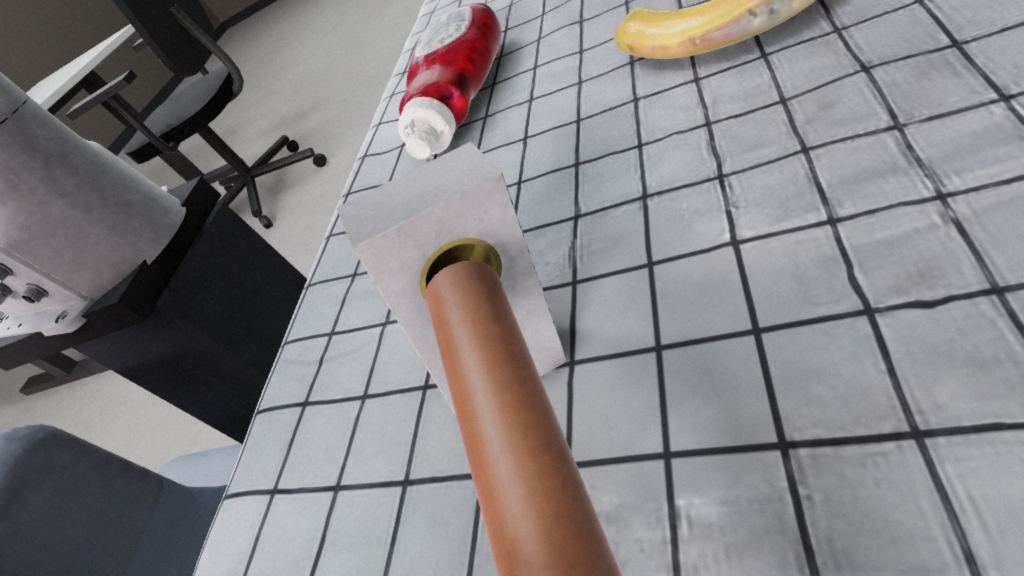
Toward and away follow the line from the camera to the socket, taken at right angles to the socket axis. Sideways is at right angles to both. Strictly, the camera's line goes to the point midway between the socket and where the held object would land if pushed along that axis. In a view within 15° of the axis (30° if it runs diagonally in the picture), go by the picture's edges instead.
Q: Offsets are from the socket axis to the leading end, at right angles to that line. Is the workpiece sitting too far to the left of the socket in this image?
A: Yes
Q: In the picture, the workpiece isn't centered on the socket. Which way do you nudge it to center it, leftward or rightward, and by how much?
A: Rightward, 2.1 mm
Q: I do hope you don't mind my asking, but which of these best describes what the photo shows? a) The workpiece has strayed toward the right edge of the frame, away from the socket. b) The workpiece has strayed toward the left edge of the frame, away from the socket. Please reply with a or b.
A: b
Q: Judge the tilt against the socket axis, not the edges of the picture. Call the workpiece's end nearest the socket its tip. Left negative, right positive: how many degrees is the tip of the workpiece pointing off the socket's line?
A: 10°
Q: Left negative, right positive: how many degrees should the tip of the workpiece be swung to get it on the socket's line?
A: -10°
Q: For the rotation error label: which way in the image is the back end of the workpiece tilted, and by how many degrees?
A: Left, 10°
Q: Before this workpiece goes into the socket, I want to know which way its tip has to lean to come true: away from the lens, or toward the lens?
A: Away from the lens
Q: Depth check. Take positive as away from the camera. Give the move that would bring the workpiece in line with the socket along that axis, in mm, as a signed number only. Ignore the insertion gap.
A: +2.7
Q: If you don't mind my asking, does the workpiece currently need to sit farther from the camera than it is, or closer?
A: farther
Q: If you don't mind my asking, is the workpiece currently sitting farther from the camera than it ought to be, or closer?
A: closer
